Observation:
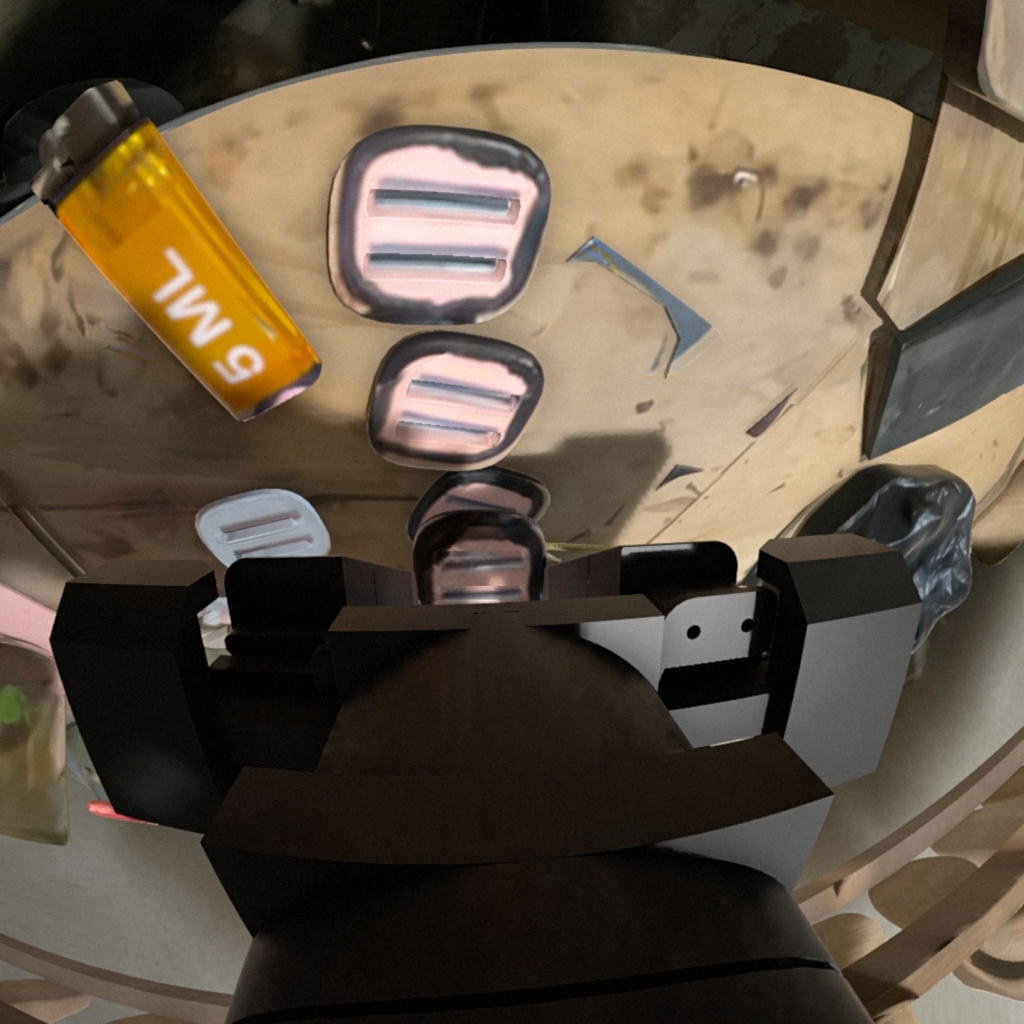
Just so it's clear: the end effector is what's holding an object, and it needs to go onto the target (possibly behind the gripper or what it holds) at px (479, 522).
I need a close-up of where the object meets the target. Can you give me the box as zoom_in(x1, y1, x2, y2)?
zoom_in(370, 430, 600, 660)
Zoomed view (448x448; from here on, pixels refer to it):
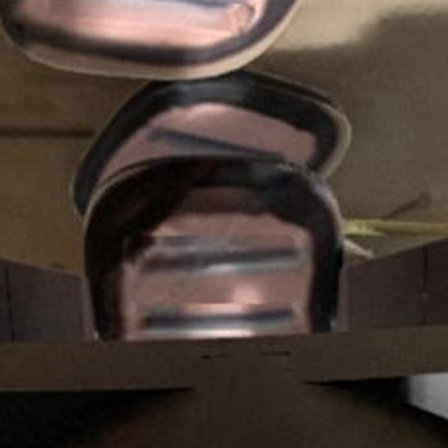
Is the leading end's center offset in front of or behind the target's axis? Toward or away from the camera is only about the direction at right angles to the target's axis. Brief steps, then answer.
Leading end at [213, 262], target at [213, 180]
Gap along the axis ≈ 11.4 mm
Pushed straight on, it lands at [201, 209]
Its miss has a component of 25.9 px away from the viewer
Scale that way ≈ 3.07 px/mm
Offset = 25.9 / 3.07 = 8.4 mm
So: Behind
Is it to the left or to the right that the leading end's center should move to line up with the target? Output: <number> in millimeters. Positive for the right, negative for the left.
3.2
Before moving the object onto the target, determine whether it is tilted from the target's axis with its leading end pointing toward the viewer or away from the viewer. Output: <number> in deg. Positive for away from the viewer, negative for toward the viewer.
27
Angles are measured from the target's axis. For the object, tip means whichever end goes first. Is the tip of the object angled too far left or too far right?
Too far right
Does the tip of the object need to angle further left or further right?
Further left
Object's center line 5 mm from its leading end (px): [213, 278]
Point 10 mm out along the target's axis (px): [224, 227]
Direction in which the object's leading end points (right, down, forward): [-0.06, -0.47, 0.88]
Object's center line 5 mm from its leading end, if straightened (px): [219, 286]
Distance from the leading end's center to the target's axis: 9.0 mm
